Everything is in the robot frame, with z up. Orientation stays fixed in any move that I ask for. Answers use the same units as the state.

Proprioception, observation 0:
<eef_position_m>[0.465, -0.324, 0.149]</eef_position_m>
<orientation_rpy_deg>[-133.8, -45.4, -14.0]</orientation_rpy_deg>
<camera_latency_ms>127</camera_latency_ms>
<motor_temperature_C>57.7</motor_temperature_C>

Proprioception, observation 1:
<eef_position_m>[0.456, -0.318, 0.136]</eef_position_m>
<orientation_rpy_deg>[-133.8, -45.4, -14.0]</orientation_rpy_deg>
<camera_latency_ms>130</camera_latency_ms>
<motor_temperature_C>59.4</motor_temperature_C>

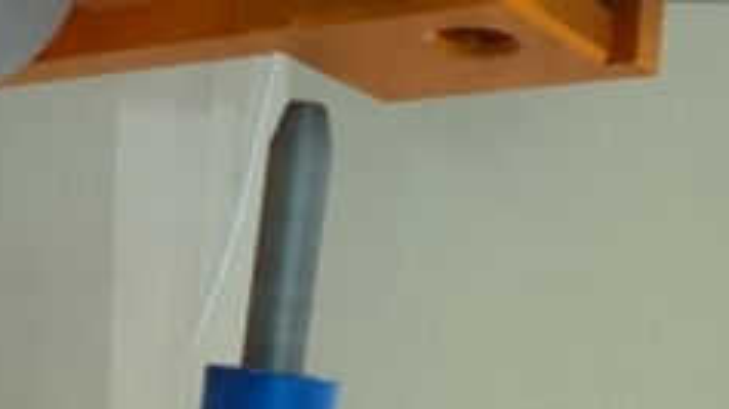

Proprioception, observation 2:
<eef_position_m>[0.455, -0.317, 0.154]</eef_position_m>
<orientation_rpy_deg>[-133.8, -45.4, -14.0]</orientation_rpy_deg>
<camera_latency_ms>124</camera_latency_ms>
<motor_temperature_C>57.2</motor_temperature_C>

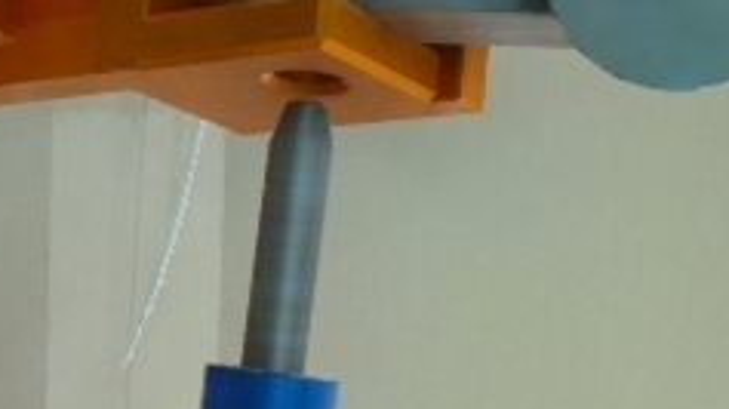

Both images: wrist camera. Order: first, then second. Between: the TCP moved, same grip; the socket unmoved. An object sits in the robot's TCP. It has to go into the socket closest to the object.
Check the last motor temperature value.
57.2 C
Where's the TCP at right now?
[0.455, -0.317, 0.154]
